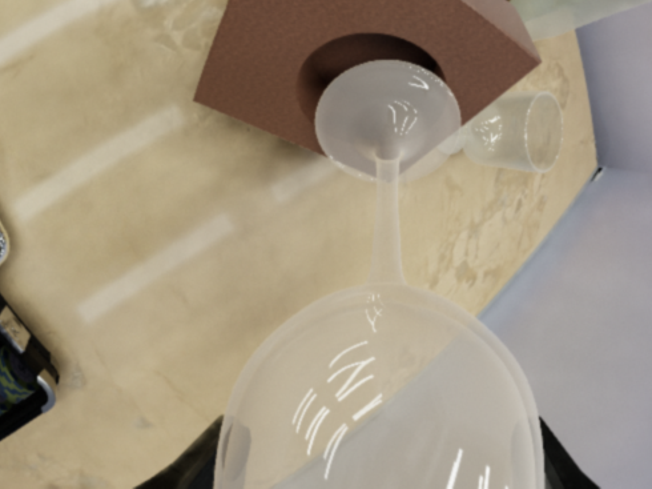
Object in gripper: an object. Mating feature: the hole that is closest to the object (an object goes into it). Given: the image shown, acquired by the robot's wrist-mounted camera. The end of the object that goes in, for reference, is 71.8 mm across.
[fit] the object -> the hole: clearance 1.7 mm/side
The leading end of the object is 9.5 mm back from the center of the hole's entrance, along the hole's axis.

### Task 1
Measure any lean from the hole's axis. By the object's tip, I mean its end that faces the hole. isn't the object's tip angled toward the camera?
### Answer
no
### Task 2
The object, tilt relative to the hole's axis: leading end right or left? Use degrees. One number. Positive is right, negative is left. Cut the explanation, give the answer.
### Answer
0.0
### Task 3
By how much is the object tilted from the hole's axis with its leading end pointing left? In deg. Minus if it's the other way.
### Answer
0.0
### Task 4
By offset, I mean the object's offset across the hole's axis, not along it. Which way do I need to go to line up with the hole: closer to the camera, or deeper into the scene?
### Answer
Closer to the camera.
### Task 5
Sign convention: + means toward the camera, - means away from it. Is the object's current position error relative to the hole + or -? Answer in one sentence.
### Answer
The error is -.
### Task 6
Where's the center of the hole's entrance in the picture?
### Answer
x=371, y=97
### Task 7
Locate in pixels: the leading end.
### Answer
x=387, y=126
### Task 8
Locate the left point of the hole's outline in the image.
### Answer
x=296, y=95
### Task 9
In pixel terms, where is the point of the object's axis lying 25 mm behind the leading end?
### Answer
x=387, y=156
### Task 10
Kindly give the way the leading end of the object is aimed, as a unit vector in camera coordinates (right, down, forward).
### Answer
[0.05, -0.63, 0.77]
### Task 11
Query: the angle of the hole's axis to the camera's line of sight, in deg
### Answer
42.6
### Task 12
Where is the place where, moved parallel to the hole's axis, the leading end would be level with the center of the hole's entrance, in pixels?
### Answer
x=388, y=112
